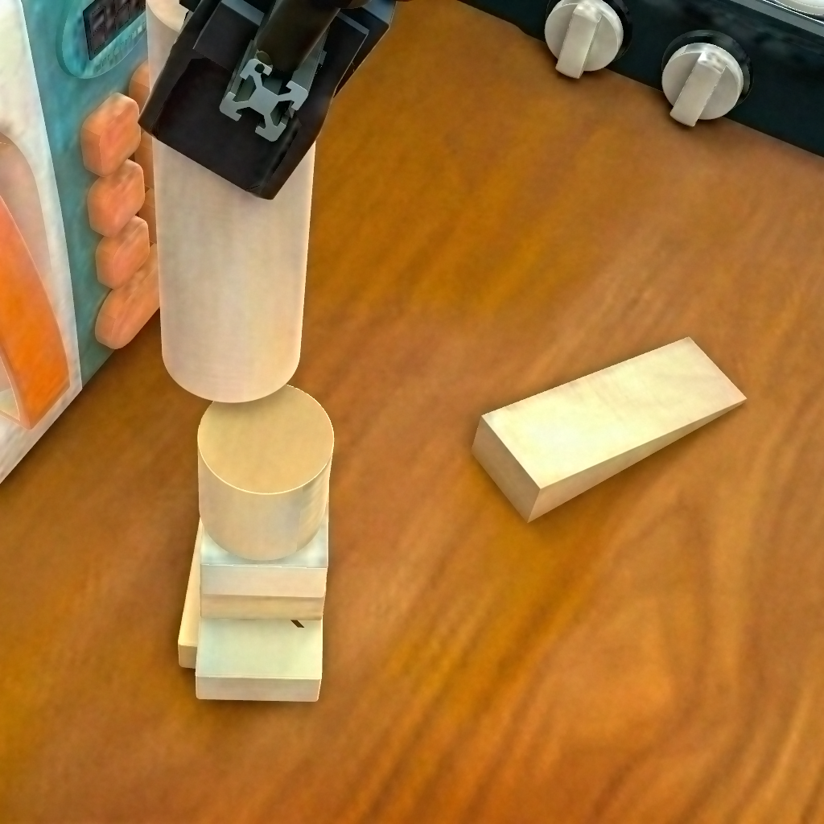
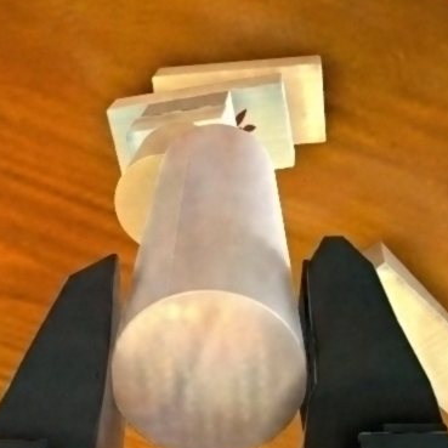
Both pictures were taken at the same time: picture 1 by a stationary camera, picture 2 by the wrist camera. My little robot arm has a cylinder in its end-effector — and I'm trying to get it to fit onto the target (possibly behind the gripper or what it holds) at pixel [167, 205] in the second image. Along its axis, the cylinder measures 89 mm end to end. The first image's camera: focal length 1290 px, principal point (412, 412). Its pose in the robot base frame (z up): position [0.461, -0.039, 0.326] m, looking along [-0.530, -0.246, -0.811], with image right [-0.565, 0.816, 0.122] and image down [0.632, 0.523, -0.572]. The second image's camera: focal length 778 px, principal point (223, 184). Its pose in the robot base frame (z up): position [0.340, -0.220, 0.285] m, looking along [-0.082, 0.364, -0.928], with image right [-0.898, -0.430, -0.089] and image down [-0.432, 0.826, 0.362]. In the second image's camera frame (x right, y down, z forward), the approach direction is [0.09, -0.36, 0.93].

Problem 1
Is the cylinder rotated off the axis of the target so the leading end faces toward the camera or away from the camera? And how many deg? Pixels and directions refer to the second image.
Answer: Away, 3°
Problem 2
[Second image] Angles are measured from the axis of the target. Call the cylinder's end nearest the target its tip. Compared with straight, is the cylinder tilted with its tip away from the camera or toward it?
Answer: It's tilted with its tip away from the camera.
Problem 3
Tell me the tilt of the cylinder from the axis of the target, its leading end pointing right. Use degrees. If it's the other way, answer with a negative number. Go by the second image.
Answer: -4
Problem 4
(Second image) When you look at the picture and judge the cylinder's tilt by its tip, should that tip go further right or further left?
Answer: The tip should go further right.
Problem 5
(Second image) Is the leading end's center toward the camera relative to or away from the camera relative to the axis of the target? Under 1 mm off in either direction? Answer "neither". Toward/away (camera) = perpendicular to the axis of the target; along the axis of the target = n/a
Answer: Toward
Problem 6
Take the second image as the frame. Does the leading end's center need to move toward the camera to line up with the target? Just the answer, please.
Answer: No
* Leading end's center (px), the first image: (231, 351)
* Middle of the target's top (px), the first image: (266, 435)
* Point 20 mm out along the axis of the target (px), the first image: (269, 381)
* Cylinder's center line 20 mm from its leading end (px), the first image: (232, 286)
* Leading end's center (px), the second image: (216, 179)
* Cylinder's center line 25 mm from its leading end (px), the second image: (215, 216)
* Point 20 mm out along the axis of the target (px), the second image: (155, 236)
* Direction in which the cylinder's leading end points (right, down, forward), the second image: [0.01, -0.35, 0.94]
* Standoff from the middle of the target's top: 8.1 mm
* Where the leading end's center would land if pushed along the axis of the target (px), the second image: (219, 168)
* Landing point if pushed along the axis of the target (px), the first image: (231, 374)
